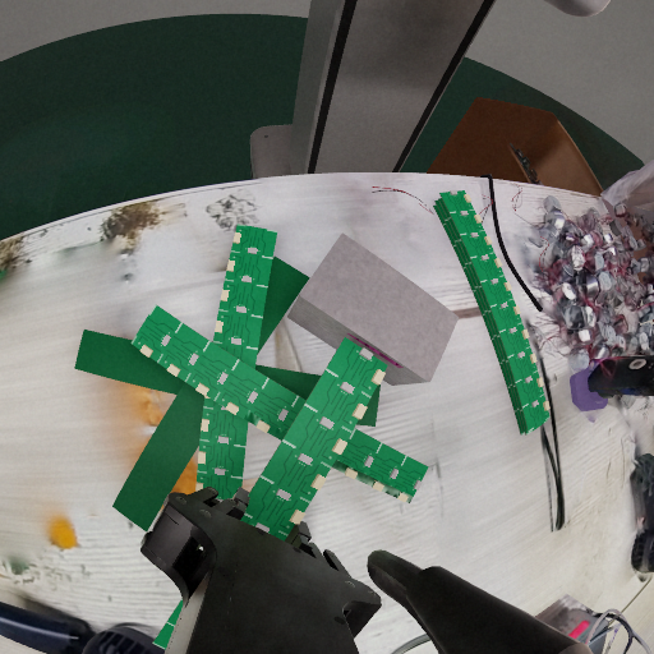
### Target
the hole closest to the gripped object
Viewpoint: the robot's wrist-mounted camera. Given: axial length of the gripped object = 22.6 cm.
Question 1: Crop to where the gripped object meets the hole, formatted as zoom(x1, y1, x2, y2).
zoom(150, 270, 430, 550)
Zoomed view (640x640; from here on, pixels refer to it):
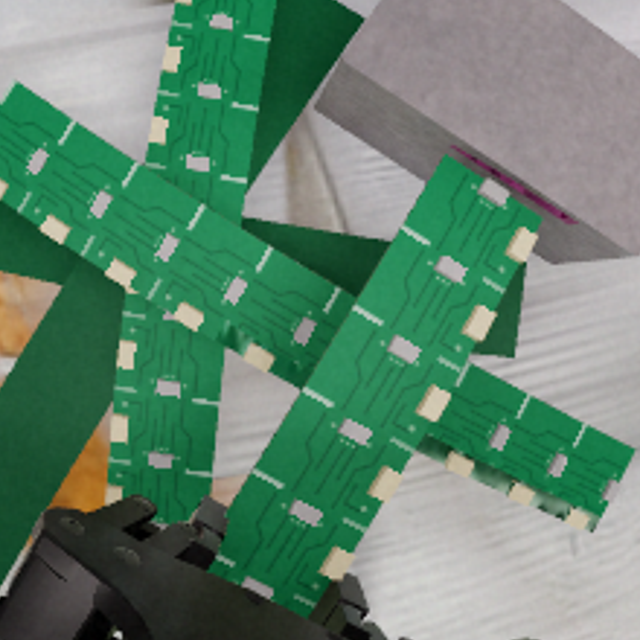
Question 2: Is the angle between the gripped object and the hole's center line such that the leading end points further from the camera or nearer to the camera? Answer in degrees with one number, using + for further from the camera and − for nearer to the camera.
3
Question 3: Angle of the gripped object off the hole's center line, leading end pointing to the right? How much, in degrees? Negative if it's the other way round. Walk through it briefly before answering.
Leading end at (496, 185)
50 mm back along its center line: (397, 359)
If it were straight, that would be at (396, 359)
The difference has a component of 1.6 px to the right
At about 4.22 px/mm, that's 1.6 / 4.22 = 0.4 mm
Its rear end leans asin(0.4 / 50) = 0° that way
Answer: 0
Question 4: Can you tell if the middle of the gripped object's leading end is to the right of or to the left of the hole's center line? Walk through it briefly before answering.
Leading end at (496, 185), hole at (515, 184)
Gap along the axis ≈ 2.8 mm
Pushed straight in, it lands at (501, 176)
Its miss has a component of 16.1 px to the left
Scale that way ≈ 3.93 px/mm
Offset = 16.1 / 3.93 = 4.1 mm
Answer: left
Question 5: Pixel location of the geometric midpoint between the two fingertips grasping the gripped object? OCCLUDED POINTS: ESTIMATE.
(264, 569)
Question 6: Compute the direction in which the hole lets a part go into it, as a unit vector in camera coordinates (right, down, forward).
[0.50, -0.81, 0.30]
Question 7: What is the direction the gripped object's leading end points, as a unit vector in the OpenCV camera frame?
[0.49, -0.80, 0.35]
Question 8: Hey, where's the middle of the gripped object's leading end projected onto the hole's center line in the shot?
(509, 194)
